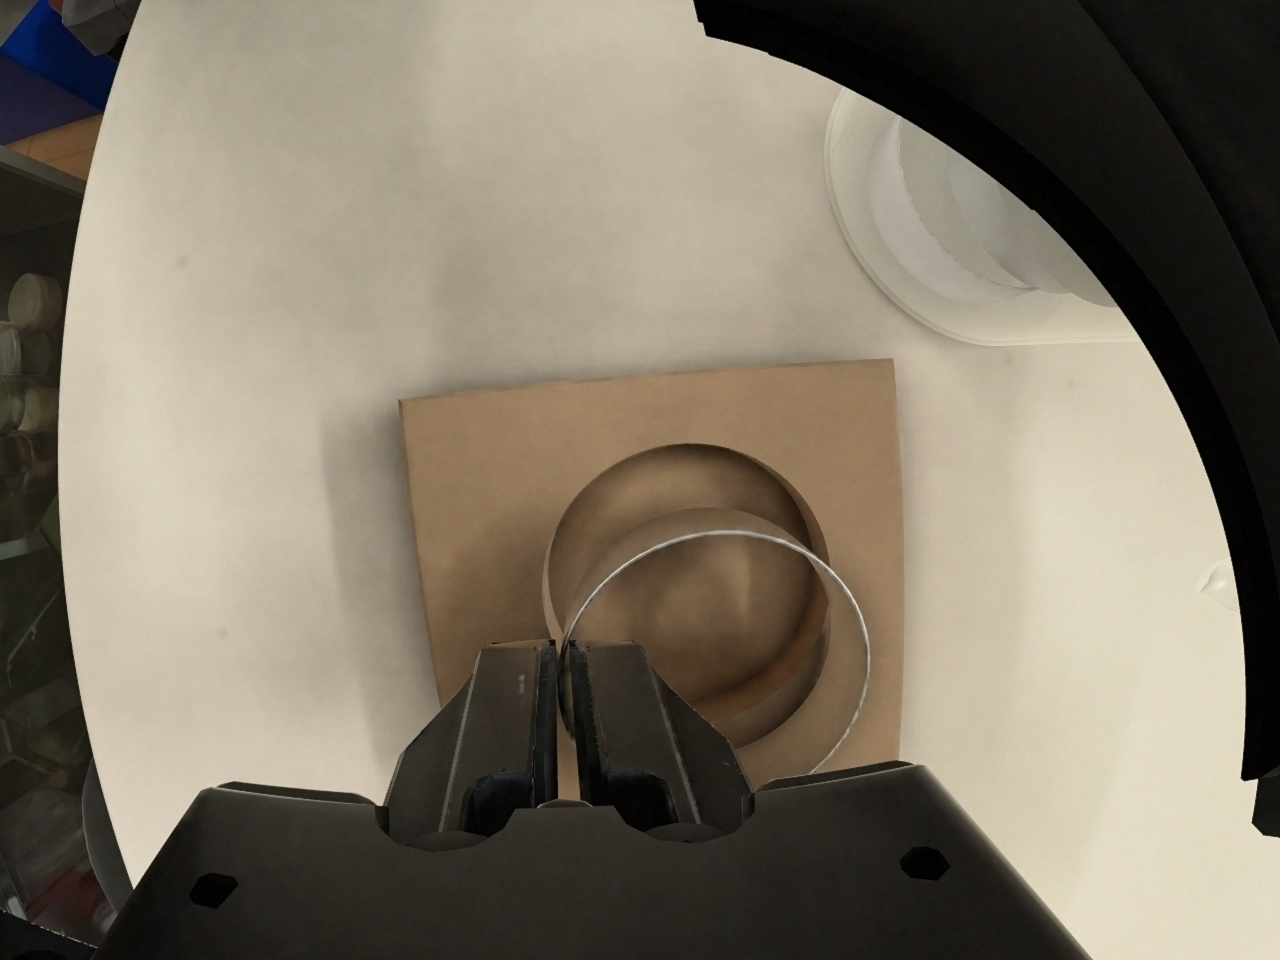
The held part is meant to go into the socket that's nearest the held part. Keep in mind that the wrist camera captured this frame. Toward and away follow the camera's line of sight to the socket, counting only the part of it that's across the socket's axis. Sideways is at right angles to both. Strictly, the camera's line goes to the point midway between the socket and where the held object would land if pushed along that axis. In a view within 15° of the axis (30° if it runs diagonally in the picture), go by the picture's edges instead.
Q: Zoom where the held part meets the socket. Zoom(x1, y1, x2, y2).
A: zoom(370, 340, 990, 960)
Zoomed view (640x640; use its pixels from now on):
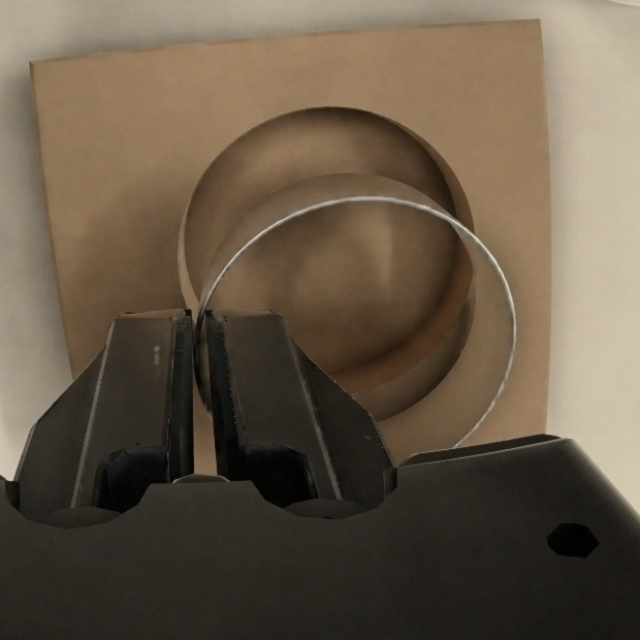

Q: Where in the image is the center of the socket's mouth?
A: [329, 259]

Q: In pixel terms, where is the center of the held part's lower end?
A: [343, 312]

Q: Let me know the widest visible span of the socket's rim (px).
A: 300 px

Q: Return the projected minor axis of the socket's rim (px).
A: 286 px

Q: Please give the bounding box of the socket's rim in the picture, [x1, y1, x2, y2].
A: [178, 107, 475, 395]

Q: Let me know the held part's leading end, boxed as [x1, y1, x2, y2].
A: [200, 172, 478, 432]

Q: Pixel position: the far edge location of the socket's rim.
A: [380, 385]

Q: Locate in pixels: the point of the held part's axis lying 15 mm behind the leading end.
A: [357, 350]

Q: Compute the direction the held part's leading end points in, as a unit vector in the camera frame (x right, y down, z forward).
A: [-0.05, -0.14, 0.99]

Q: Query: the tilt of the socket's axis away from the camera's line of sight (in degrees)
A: 16 deg

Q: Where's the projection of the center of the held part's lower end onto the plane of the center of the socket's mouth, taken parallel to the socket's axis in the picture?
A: [342, 309]

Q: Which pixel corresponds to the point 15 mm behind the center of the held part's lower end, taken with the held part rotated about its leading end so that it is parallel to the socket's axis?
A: [356, 345]

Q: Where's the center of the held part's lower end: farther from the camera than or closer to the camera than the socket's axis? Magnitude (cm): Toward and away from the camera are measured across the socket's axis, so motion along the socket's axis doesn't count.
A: farther, 0.90 cm

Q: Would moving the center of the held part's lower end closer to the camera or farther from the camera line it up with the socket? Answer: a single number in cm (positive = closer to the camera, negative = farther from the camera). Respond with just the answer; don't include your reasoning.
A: 0.90

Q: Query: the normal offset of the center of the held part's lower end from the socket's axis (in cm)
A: 0.91 cm
